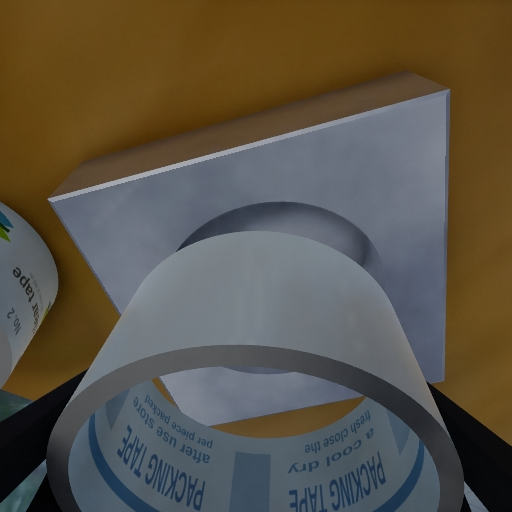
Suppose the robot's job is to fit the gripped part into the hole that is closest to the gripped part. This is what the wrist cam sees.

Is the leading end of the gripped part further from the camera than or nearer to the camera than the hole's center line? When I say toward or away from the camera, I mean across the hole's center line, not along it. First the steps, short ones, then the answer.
Leading end at (260, 356), hole at (274, 301)
Gap along the axis ≈ 36.6 mm
Pushed straight in, it lands at (255, 283)
Its miss has a component of 19.3 px nearer to the camera
Scale that way ≈ 1.96 px/mm
Offset = 19.3 / 1.96 = 9.8 mm
=> nearer

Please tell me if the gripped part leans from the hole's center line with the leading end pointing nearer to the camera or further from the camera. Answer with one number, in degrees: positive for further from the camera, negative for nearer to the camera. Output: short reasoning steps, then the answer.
If it were straight, the gripped part would be seen about 48° from end-on
It's seen about 42° from end-on
Its tail end leans 48 - 42 = 6° nearer to the camera, so its leading end points further from the camera
=> 6

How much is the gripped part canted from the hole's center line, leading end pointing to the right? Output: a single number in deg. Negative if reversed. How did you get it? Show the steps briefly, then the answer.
Leading end at (260, 356)
30 mm back along its center line: (254, 440)
If it were straight, that would be at (266, 449)
The difference has a component of 10.8 px to the left
At about 4.07 px/mm, that's 10.8 / 4.07 = 2.7 mm
Its tail end leans asin(2.7 / 30) = 5° that way, so its leading end points to the right
=> 5

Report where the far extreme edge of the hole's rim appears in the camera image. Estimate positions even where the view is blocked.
(280, 373)

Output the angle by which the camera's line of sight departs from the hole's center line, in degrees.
41°

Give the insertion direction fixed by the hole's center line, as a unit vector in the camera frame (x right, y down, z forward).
[-0.04, -0.56, 0.83]

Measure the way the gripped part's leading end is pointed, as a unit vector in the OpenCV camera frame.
[0.06, -0.46, 0.89]
